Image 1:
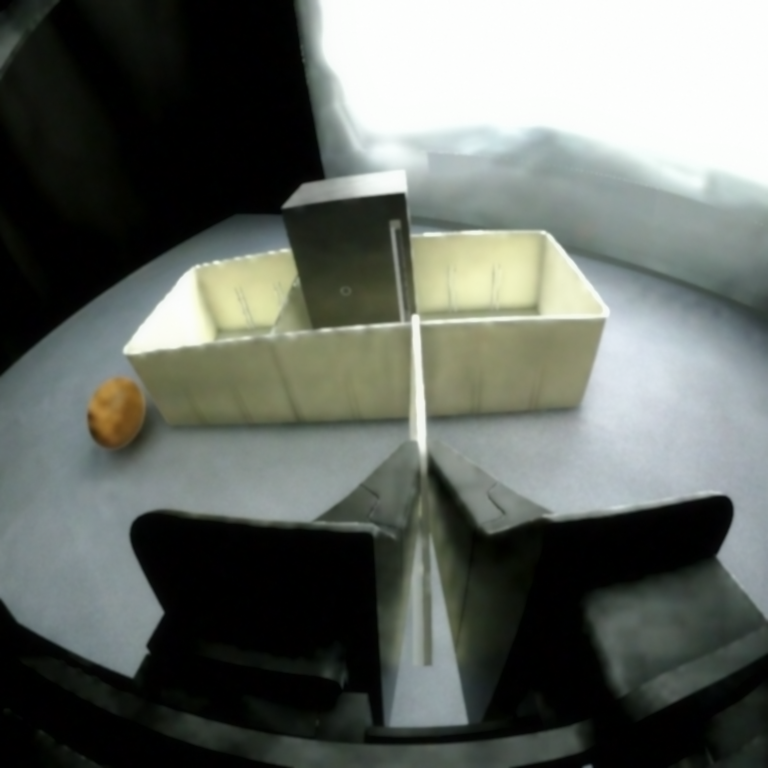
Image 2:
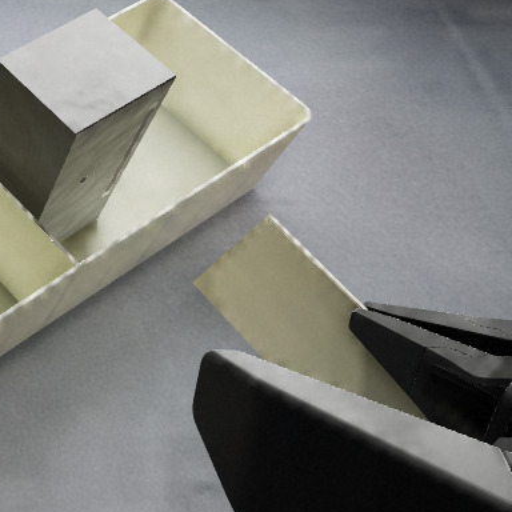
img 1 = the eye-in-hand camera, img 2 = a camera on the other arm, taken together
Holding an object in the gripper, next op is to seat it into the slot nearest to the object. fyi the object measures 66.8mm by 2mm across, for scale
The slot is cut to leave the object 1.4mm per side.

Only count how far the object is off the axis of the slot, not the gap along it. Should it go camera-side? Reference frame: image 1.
Yes.
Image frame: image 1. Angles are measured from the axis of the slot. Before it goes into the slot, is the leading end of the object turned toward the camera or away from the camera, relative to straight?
toward
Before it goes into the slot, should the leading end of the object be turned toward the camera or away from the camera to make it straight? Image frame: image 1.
away
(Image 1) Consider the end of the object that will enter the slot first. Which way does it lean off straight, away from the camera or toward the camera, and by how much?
Toward the camera, 5°
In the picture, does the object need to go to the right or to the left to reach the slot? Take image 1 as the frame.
It needs to go to the left.
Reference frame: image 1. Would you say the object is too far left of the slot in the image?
No
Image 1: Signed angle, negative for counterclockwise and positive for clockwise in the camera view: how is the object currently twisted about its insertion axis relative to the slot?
5°
